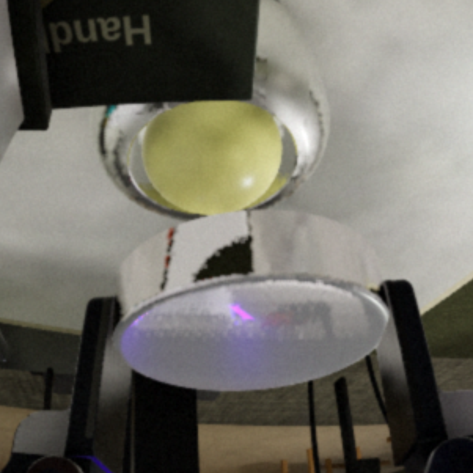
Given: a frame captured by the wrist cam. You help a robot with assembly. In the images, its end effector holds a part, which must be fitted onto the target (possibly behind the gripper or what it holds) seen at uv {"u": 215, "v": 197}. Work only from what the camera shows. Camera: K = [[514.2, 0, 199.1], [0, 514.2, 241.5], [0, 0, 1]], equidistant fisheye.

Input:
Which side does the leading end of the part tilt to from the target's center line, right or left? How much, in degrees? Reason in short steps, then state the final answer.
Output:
Leading end at (248, 291)
10 mm back along its center line: (251, 329)
If it were straight, that would be at (252, 329)
The difference has a component of 0.5 px left
At about 4.33 px/mm, that's 0.5 / 4.33 = 0.1 mm
Its back end leans asin(0.1 / 10) = 1° that way, so its leading end points right
Answer: 1° right
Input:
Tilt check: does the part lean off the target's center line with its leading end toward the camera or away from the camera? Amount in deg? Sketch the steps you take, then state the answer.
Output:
If it were straight, the part would be seen about 61° from end-on
It's seen about 61° from end-on
Its back end leans 61 - 61 = 0°
Answer: 0°
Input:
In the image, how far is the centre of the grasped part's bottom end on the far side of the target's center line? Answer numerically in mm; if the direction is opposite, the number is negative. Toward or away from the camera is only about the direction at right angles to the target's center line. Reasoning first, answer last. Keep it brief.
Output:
Leading end at (248, 291), target at (215, 197)
Gap along the axis ≈ 32.2 mm
Pushed straight on, it lands at (237, 188)
Its miss has a component of 6.1 px toward the camera
Scale that way ≈ 2.3 px/mm
Offset = 6.1 / 2.3 = 2.7 mm
Answer: -2.7
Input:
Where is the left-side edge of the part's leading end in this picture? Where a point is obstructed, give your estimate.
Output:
(119, 300)
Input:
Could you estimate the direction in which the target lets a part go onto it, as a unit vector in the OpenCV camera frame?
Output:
[-0.04, -0.82, 0.57]
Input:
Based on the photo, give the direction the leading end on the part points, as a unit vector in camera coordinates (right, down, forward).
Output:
[-0.03, -0.82, 0.57]
